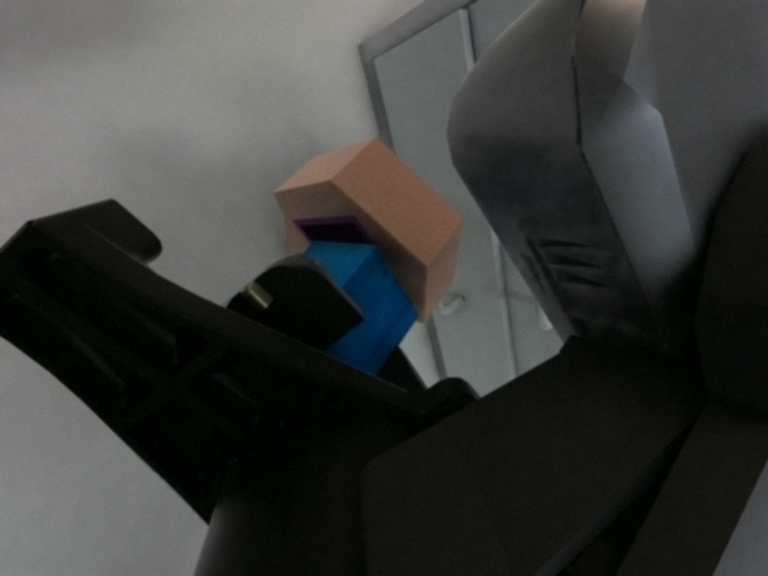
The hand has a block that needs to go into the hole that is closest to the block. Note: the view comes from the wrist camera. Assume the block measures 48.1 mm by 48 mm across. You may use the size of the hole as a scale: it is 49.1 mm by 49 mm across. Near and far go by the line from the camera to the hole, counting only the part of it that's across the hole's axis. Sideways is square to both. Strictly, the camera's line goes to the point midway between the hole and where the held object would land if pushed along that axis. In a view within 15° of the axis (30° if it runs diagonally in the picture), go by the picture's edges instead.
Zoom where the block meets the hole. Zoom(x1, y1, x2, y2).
zoom(250, 150, 480, 380)
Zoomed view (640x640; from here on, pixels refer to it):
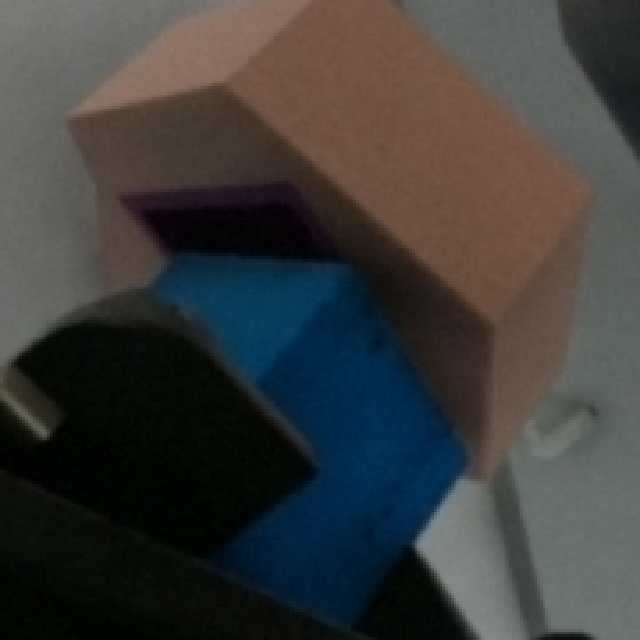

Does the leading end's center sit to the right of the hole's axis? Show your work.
Leading end at [324, 353], hole at [280, 308]
Gap along the axis ≈ 3.1 mm
Pushed straight in, it lands at [334, 341]
Its miss has a component of 62.3 px right
Scale that way ≈ 5.33 px/mm
Offset = 62.3 / 5.33 = 11.7 mm
So: Yes

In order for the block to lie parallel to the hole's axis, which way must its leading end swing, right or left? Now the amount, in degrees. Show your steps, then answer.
Leading end at [324, 353]
10 mm back along its center line: [292, 392]
If it were straight, that would be at [291, 392]
The difference has a component of 0.6 px right
At about 5.53 px/mm, that's 0.6 / 5.53 = 0.1 mm
Its rear end leans asin(0.1 / 10) = 1° that way, so its leading end points left
So: Right, 1°

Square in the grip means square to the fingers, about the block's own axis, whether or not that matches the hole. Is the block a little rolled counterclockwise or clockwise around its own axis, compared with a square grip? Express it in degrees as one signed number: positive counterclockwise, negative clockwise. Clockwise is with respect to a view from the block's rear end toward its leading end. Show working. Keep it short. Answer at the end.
Across its leading end, its midline runs from [256, 255] to [381, 437]
Square in the fingers, that would run from [238, 257] to [401, 440]
So it's rolled about 14° clockwise
So: -14

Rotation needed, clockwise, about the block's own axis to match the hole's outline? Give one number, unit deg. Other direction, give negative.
-3

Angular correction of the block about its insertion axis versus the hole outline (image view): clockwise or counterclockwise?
counterclockwise
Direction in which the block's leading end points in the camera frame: [0.55, -0.72, 0.41]
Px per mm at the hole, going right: 5.3
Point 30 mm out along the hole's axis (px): [177, 425]
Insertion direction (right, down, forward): [0.56, -0.72, 0.41]
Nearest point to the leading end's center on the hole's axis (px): [270, 320]
